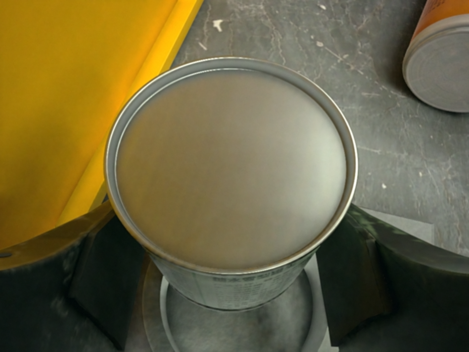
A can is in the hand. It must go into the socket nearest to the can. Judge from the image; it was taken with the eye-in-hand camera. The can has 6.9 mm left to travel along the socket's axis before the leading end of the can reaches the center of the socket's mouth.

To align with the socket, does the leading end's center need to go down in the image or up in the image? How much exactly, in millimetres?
25.2 mm down

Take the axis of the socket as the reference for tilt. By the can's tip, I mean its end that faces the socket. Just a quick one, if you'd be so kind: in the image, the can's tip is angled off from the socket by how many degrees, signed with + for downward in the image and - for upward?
+4°

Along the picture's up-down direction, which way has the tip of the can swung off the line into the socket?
Downward

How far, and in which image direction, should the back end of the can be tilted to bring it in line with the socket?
4° to the right

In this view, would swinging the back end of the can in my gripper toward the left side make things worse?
Yes

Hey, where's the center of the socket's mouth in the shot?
[246, 293]

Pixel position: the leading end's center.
[231, 229]

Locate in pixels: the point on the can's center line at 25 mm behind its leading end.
[231, 206]

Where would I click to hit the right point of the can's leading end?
[309, 229]

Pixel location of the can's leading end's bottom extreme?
[230, 312]

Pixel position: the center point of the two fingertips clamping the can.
[231, 181]

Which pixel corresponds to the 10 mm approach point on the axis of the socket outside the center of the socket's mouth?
[249, 290]

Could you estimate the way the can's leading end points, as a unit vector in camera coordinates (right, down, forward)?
[-0.01, 0.47, 0.88]

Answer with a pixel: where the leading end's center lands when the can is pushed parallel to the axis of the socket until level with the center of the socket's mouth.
[230, 233]
